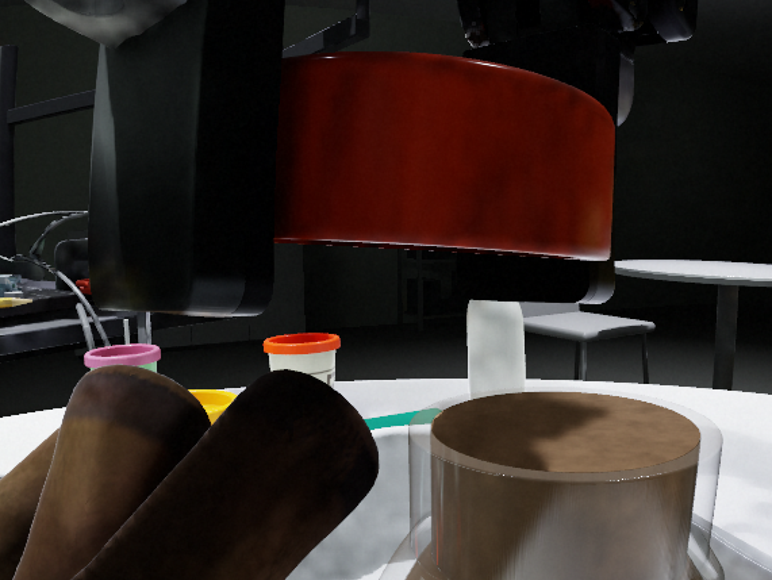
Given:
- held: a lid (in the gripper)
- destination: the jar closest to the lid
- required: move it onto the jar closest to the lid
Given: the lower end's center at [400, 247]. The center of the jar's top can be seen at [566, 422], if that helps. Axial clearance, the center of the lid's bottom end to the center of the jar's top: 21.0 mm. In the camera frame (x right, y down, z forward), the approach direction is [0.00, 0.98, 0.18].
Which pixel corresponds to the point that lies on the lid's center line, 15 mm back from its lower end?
[409, 108]
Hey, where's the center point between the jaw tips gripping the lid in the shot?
[396, 326]
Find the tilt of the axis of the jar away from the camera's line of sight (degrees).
73°
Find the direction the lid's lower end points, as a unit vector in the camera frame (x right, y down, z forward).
[-0.06, 0.99, 0.13]
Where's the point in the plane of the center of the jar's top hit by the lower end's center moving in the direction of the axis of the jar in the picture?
[404, 437]
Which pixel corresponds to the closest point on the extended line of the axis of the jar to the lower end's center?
[570, 245]
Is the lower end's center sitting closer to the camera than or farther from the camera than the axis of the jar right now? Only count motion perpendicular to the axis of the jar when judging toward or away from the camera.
Closer
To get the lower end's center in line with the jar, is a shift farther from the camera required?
Yes
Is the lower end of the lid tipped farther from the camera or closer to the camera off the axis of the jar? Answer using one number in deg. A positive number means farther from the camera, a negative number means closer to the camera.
-3
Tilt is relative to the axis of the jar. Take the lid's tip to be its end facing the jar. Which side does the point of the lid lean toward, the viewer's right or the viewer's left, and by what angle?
The viewer's left, 4°
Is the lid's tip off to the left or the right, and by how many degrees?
The left, 4°
